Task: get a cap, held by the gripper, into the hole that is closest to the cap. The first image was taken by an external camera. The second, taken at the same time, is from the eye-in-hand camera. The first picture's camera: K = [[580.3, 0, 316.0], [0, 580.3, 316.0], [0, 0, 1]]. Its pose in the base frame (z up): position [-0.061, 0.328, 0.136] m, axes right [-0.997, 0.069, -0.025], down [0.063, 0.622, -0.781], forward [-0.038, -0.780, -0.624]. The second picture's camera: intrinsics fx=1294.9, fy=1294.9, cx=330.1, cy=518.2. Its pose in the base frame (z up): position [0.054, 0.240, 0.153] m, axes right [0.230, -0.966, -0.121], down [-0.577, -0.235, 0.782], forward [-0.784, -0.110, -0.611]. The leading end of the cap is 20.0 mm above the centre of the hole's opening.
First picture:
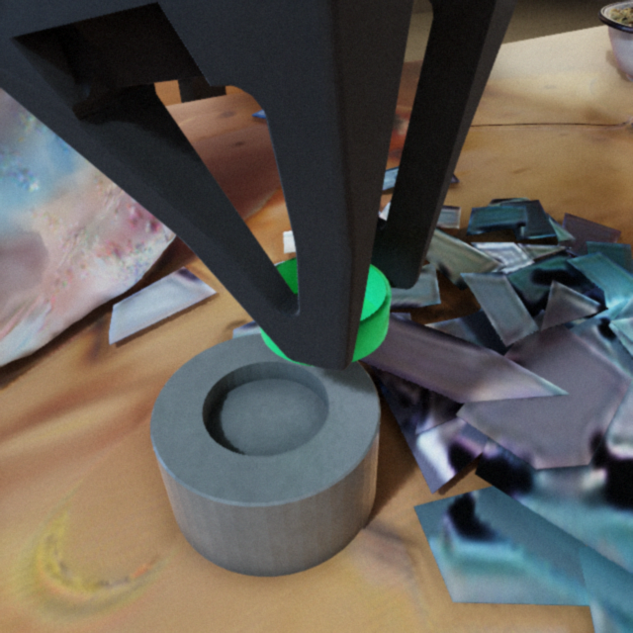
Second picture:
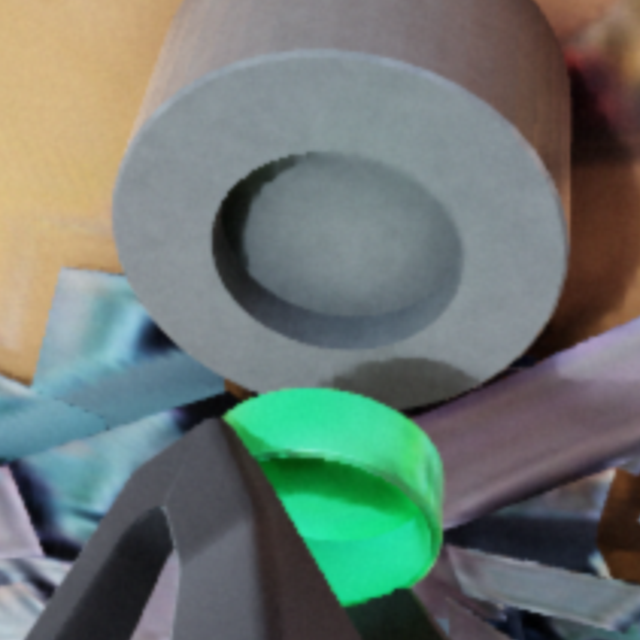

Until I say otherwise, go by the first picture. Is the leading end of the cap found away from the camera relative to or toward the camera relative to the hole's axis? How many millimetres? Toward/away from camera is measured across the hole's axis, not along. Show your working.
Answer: The first picture: leading end at (324, 326), hole at (266, 404)
The second picture: leading end at (325, 465), hole at (336, 258)
Let g be the gap along the axis, d the offset away from the first picture's camera, and s the offset to the right in the first picture
s ≈ 15.1 mm
In the first picture it looks 16.1 mm out along the axis: 0.68 g + 0.73 d - 0.06 s = 16.1
In the second picture it looks 3.1 mm across the axis (right is positive): 1.0 d - 0.09 s = 3.1
Solving: g = 20.2 mm, d = 4.5 mm
=> Away, 4.5 mm

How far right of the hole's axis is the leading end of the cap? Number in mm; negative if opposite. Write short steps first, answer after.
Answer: Leading end at (324, 326), hole at (266, 404)
Gap along the axis ≈ 20.0 mm
Pushed straight in, it lands at (325, 387)
Its miss has a component of 60.4 px right
Scale that way ≈ 4.0 px/mm
Offset = 60.4 / 4.0 = 15.1 mm
=> 15.1
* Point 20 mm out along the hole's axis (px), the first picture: (258, 344)
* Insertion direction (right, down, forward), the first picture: [0.03, 0.78, 0.62]
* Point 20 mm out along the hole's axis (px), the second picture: (315, 374)
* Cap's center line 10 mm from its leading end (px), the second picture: (314, 528)
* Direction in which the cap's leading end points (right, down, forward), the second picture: [0.12, -0.78, 0.61]
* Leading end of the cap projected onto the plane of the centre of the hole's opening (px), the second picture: (343, 351)

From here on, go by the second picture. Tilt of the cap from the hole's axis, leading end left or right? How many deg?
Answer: 0°

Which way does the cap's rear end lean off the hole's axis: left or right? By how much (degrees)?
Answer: 0°
